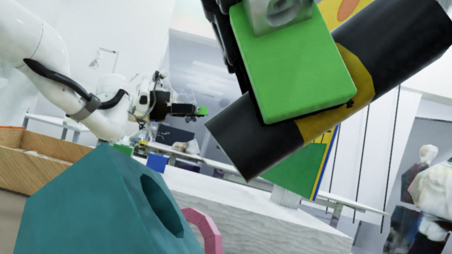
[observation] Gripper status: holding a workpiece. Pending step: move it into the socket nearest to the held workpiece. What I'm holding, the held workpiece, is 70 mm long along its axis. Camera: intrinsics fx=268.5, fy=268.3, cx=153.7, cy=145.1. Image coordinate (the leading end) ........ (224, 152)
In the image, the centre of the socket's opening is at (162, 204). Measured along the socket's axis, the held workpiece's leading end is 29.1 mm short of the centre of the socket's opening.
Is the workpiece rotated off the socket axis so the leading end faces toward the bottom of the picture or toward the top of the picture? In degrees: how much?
Down, 1 degree
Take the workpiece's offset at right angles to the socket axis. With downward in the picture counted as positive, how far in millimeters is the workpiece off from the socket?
-3.2 mm
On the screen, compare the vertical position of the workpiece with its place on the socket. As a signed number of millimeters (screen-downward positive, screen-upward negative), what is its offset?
-3.2 mm
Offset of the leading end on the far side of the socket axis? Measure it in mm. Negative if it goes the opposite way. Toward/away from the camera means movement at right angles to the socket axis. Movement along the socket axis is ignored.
3.4
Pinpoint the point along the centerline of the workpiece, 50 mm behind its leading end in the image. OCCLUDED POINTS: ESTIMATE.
(350, 66)
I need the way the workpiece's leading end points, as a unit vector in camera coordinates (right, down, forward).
[-0.80, 0.58, 0.17]
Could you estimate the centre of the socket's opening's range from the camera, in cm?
10.1 cm
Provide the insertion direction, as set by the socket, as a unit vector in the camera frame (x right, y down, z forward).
[-0.80, 0.57, 0.17]
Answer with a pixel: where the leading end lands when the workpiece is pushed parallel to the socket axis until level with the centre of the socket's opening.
(159, 196)
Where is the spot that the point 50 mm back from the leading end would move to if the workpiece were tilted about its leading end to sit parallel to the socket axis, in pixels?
(351, 67)
